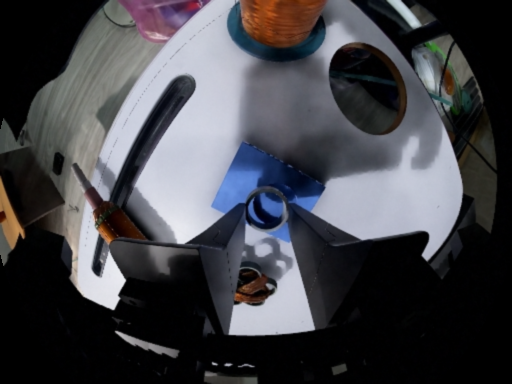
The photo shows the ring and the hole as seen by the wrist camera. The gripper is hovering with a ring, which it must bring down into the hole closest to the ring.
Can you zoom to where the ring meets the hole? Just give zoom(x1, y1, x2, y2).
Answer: zoom(200, 140, 330, 270)
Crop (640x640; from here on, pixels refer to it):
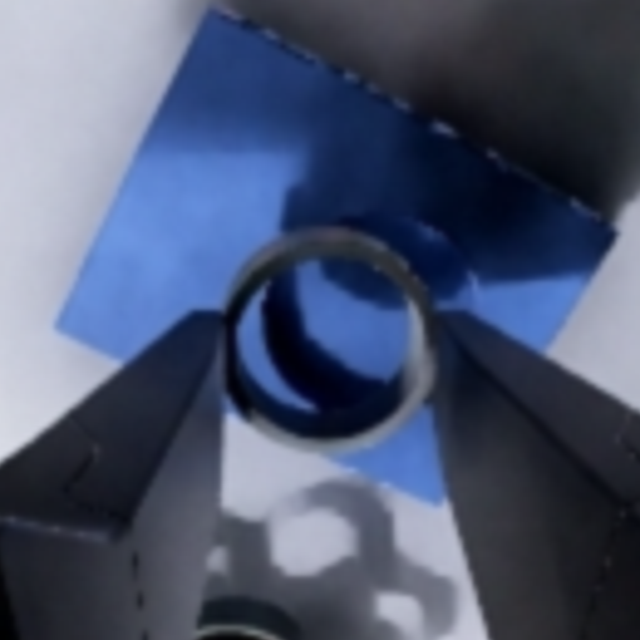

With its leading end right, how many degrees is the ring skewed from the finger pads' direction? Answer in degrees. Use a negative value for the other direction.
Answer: -0.2

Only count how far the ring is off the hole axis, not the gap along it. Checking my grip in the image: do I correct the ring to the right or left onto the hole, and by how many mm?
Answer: Right, 6.7 mm

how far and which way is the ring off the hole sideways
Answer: 6.7 mm left

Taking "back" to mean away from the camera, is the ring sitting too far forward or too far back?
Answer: too far forward

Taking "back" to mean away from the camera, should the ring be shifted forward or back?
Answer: back

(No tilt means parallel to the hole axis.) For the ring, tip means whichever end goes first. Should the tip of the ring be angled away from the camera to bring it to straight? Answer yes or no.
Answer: no

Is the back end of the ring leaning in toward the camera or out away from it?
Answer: toward

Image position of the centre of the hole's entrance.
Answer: (373, 321)

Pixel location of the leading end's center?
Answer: (324, 328)

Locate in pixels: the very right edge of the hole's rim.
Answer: (481, 299)

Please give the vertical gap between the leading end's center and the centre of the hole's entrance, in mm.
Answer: 7.8

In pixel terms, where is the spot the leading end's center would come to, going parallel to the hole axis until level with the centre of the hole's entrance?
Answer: (321, 307)
